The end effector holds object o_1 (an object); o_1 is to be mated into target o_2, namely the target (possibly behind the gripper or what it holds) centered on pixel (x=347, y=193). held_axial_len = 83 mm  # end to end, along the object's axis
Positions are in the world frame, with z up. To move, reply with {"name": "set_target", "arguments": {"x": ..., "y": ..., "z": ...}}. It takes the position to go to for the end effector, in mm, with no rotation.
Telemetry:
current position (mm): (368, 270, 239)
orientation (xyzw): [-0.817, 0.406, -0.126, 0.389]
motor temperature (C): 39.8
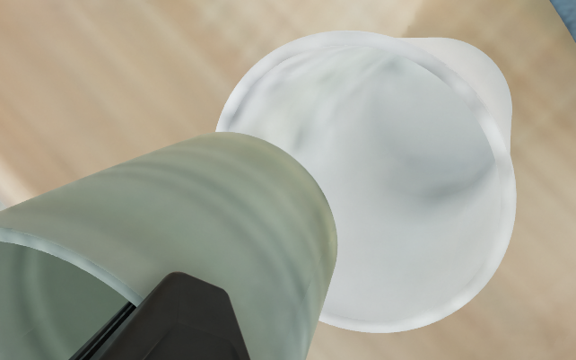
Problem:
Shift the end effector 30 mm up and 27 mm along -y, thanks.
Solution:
{"name": "set_target", "arguments": {"x": 368, "y": 243, "z": 269}}
